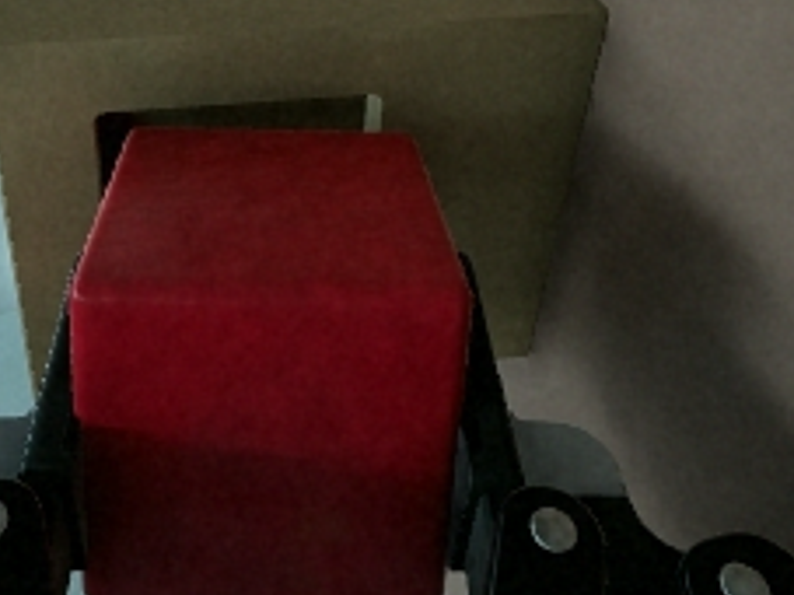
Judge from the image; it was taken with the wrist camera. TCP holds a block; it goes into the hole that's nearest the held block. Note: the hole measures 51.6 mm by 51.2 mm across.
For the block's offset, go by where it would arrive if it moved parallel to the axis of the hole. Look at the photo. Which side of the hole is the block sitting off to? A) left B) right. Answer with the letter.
B

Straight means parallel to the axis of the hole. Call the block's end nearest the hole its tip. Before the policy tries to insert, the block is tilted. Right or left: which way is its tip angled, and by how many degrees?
Right, 6 degrees

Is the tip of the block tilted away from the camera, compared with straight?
Yes

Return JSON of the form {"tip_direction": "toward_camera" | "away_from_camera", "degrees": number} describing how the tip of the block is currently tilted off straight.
{"tip_direction": "away_from_camera", "degrees": 15}

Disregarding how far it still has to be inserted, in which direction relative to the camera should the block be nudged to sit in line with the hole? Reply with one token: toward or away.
away

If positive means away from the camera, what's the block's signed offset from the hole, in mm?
-1.7 mm
